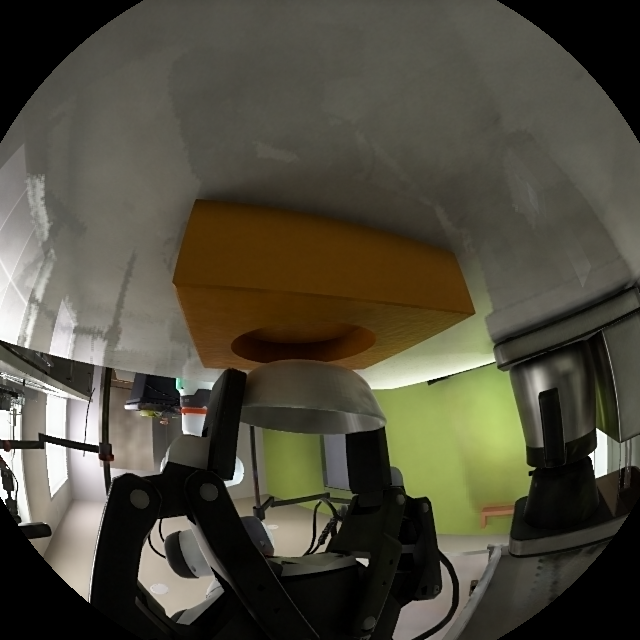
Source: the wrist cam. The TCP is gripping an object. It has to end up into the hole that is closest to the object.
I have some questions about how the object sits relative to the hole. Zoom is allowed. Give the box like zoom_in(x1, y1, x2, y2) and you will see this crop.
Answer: zoom_in(170, 240, 430, 500)
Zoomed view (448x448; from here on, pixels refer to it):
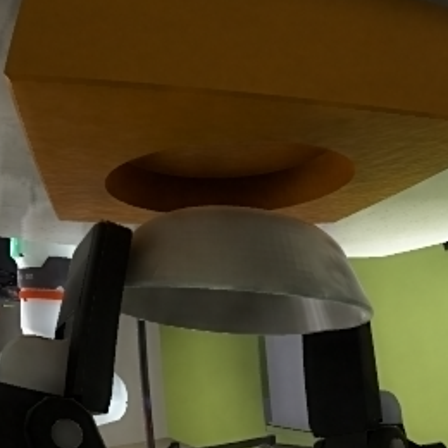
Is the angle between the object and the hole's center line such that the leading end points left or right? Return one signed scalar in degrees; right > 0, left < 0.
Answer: 8
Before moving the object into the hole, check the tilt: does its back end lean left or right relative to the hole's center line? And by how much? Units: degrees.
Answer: Left, 8°
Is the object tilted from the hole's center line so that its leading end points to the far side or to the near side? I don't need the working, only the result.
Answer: Far side
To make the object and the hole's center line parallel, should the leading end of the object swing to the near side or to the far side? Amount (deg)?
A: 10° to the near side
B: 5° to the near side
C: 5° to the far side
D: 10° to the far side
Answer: A
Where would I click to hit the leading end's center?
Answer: (237, 235)
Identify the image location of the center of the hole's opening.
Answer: (230, 187)
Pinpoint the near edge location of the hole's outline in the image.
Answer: (227, 140)
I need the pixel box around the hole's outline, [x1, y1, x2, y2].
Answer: [104, 140, 355, 215]
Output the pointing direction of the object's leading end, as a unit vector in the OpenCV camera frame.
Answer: [0.05, -0.84, 0.55]
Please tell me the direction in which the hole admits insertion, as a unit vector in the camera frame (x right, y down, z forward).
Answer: [-0.08, -0.92, 0.38]
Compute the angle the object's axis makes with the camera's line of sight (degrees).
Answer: 70°
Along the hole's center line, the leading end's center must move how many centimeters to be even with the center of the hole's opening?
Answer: 1.33 cm
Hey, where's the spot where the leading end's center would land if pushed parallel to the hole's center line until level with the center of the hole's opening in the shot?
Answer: (234, 187)
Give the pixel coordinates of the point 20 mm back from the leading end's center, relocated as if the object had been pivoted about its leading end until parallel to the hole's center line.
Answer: (243, 310)
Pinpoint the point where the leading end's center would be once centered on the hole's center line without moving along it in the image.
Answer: (234, 235)
